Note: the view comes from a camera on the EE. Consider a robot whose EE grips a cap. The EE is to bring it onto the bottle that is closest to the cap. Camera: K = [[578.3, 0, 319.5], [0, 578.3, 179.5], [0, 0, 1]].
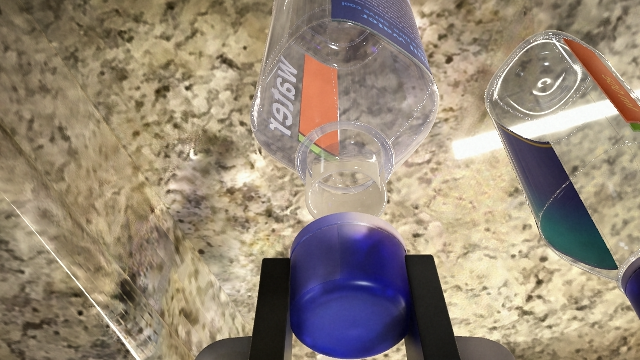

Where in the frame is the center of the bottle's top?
(346, 199)
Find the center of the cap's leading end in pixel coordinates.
(348, 255)
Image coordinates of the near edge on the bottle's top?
(345, 165)
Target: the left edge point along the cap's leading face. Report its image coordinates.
(290, 257)
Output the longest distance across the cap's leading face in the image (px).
116 px
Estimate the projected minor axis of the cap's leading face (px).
83 px
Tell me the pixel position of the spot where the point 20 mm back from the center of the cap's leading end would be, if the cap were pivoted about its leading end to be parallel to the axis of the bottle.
(350, 314)
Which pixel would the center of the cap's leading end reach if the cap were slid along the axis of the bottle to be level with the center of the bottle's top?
(345, 192)
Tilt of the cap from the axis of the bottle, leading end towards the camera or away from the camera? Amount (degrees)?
0 degrees
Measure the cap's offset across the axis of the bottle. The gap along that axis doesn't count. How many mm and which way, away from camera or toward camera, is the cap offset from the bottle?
2.8 mm toward the camera.
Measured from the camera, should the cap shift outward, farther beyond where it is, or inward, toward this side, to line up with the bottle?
Outward
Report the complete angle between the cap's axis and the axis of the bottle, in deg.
1 degree
